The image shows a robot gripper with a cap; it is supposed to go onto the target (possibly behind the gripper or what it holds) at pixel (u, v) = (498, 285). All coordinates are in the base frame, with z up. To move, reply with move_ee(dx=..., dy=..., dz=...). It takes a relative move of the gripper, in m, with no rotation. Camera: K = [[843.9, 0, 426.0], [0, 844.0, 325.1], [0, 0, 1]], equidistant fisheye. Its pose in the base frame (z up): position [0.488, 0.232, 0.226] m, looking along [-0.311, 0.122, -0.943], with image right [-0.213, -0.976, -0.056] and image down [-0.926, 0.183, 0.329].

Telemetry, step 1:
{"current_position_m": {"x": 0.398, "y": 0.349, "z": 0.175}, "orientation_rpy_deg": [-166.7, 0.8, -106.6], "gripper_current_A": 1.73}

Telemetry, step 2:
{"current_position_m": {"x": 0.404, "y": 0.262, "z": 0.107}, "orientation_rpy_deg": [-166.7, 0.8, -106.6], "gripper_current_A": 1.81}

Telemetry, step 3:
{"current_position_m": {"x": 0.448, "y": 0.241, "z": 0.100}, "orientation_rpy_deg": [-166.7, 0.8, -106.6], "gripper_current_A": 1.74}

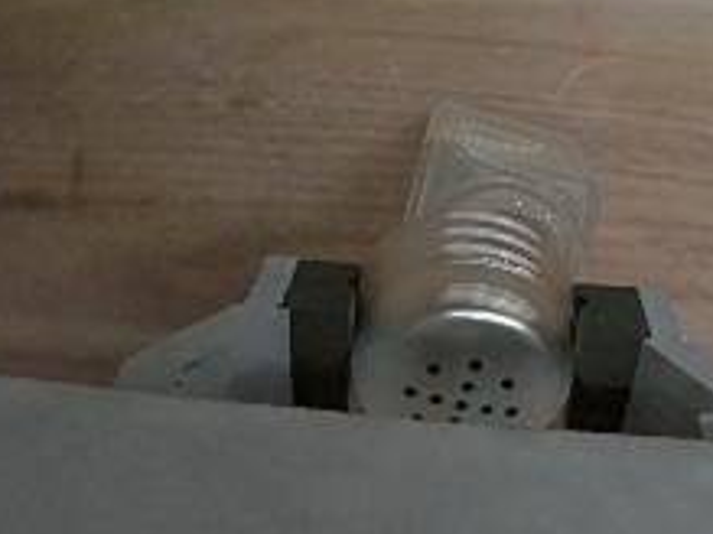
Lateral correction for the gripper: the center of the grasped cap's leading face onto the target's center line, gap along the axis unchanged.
move_ee(dx=-0.002, dy=-0.005, dz=0.000)

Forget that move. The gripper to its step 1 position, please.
move_ee(dx=-0.050, dy=0.108, dz=0.075)

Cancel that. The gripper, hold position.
move_ee(dx=0.000, dy=0.000, dz=0.000)
